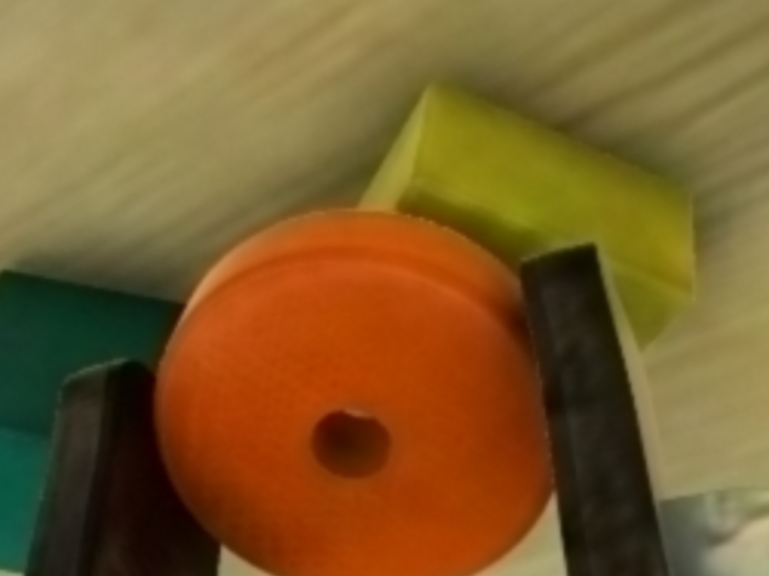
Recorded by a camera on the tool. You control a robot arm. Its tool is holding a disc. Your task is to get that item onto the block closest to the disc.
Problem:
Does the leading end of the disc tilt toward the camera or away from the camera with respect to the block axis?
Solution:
Away
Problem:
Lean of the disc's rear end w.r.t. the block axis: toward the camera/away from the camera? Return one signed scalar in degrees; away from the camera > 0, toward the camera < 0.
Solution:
-19
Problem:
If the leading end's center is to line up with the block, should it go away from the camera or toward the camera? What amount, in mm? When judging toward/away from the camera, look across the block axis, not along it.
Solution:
Away, 4.9 mm
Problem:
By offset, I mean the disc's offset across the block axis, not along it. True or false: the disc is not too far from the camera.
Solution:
True
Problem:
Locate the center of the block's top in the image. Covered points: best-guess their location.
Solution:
x=484, y=337
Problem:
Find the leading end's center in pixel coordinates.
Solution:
x=366, y=383
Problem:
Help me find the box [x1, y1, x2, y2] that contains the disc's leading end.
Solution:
[177, 204, 562, 537]
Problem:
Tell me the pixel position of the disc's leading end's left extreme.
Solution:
x=177, y=355
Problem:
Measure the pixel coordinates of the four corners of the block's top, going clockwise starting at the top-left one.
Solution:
x=413, y=180, x=701, y=301, x=540, y=464, x=295, y=369
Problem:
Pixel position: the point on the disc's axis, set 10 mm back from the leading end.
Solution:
x=353, y=441
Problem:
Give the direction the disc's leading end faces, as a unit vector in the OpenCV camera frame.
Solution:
[0.14, -0.50, 0.86]
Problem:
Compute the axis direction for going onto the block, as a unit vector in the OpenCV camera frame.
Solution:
[0.17, -0.75, 0.64]
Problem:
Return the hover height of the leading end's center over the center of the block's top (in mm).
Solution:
12.4 mm
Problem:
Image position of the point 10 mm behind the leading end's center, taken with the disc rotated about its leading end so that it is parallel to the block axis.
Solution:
x=350, y=467
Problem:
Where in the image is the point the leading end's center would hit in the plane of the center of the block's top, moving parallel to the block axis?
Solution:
x=384, y=290
